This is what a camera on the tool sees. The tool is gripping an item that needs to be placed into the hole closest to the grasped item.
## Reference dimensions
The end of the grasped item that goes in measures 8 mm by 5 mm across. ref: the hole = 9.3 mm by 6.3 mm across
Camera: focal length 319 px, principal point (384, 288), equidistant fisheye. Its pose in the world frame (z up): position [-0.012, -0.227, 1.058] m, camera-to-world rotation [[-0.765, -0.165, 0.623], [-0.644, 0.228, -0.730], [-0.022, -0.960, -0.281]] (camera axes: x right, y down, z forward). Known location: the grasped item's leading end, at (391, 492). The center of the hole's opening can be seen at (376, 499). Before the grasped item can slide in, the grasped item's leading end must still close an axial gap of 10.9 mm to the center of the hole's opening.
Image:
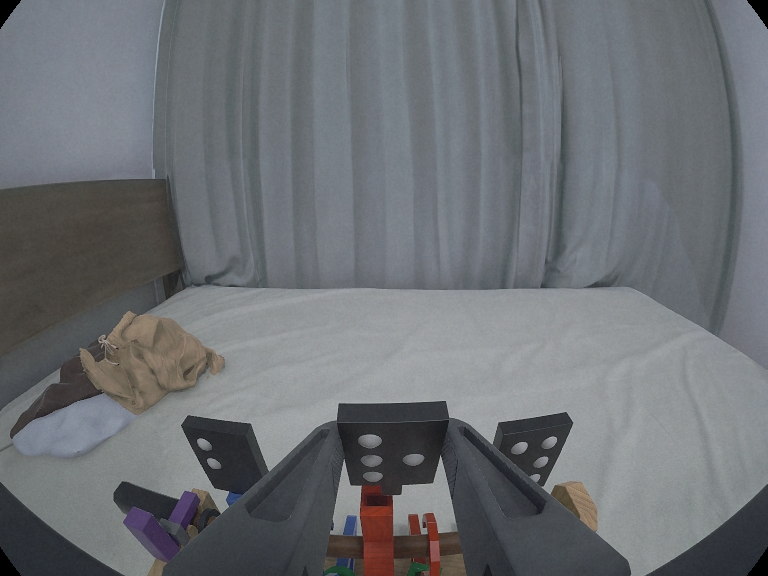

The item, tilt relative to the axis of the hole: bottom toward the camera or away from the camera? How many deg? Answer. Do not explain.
away, 15°
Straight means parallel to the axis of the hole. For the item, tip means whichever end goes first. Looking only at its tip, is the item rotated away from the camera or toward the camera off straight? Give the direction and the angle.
Away from the camera, 15°
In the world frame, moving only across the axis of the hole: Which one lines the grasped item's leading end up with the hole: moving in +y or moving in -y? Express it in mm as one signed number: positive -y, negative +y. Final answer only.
-1.0
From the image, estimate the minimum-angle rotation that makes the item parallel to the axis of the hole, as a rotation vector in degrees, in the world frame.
[11, 10, 0]
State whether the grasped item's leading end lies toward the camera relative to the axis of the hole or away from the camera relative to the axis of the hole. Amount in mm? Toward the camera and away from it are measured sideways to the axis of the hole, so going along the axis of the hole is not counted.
toward, 4.2 mm
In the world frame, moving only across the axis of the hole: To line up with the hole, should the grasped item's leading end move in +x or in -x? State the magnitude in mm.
+x, 7.4 mm
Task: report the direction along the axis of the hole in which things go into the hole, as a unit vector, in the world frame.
[0.00, 0.00, -1.00]
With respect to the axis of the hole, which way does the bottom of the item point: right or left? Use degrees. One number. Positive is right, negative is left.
0
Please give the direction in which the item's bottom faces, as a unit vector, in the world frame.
[0.17, -0.18, -0.97]
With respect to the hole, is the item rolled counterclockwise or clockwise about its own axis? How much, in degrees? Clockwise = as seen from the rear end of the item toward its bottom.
counterclockwise, 1°
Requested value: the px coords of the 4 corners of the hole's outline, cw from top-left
(365, 493), (388, 493), (388, 505), (364, 505)
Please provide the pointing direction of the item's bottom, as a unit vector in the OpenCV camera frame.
[0.01, 0.86, 0.51]
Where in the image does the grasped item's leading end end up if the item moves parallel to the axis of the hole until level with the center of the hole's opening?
(391, 506)
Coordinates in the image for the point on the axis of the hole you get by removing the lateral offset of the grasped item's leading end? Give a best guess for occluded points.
(375, 485)
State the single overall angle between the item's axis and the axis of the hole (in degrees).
15°
